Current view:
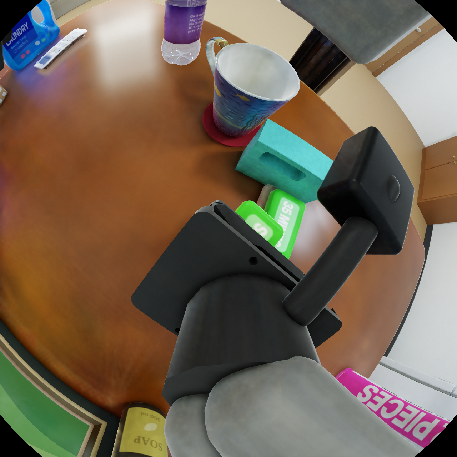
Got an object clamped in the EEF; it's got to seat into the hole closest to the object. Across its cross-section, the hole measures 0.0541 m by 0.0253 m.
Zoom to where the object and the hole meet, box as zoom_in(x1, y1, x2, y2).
zoom_in(220, 110, 370, 260)
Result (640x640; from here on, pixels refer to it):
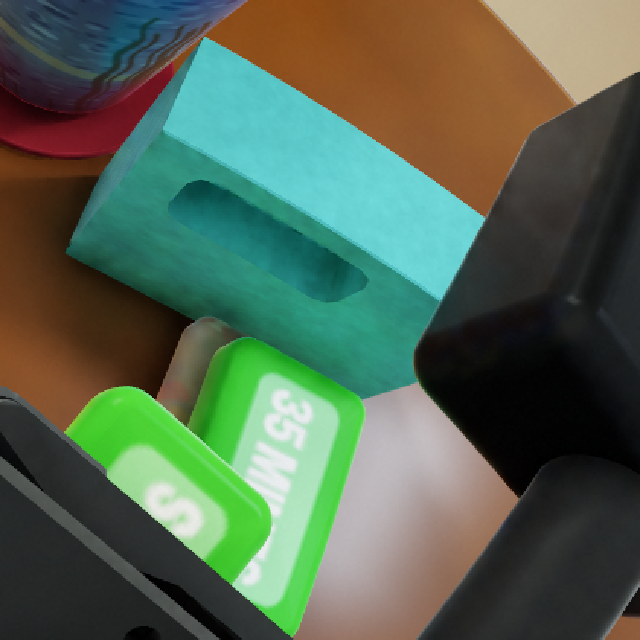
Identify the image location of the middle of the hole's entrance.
x=268, y=244
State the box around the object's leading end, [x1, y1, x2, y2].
[125, 381, 274, 507]
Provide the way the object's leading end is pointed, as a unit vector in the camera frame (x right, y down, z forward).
[0.64, -0.77, -0.01]
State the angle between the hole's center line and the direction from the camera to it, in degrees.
59
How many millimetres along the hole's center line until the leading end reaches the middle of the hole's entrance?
61 mm
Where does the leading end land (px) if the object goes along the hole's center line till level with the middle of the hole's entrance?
x=279, y=225
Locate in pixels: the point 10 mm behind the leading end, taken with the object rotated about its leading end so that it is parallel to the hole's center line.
x=184, y=485
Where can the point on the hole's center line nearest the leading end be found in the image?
x=191, y=455
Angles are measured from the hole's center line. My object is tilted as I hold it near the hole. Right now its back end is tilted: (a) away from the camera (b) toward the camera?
a
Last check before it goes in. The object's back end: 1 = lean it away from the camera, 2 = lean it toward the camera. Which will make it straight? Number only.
2
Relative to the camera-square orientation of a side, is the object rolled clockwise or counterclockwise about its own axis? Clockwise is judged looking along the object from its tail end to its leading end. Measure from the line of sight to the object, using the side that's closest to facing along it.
Clockwise
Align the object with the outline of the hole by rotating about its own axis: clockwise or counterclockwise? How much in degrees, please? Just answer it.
2 deg clockwise
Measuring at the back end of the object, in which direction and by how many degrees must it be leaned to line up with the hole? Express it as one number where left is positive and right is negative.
-18°
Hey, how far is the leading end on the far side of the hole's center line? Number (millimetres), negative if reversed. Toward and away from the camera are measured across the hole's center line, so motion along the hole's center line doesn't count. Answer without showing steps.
-11
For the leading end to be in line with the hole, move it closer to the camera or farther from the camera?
Farther
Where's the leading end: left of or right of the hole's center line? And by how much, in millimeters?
1 mm right
